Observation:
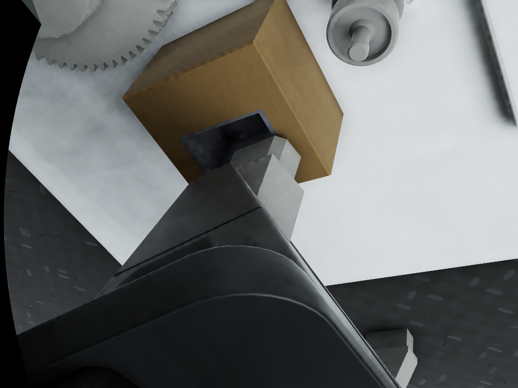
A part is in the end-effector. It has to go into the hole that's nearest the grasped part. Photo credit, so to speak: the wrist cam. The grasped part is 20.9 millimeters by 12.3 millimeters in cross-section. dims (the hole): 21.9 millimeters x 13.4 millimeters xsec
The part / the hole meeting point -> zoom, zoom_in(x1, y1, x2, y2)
zoom_in(140, 0, 430, 290)
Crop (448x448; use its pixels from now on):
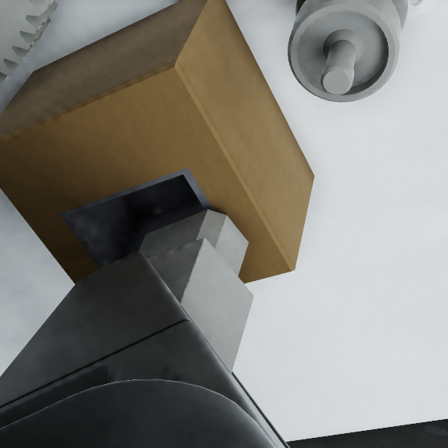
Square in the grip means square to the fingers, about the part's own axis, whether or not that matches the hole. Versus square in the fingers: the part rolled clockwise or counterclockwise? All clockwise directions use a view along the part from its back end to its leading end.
counterclockwise
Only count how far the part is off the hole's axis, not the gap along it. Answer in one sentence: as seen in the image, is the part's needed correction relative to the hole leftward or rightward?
Its needed correction is leftward.
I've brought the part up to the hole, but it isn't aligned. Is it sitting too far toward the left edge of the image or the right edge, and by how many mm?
The right edge, 7 mm
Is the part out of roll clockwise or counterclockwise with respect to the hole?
counterclockwise
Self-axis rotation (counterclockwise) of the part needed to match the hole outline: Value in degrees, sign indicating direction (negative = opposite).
-7
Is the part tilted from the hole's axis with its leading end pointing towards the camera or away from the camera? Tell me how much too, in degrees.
towards, 5 degrees
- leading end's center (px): [191, 240]
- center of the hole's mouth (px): [145, 228]
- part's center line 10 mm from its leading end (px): [173, 286]
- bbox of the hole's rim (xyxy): [67, 174, 225, 275]
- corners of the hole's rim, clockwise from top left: [67, 214], [183, 174], [225, 242], [112, 275]
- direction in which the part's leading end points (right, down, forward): [0.27, -0.72, 0.64]
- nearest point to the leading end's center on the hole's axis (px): [143, 232]
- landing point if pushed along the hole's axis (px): [192, 236]
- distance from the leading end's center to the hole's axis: 8 mm
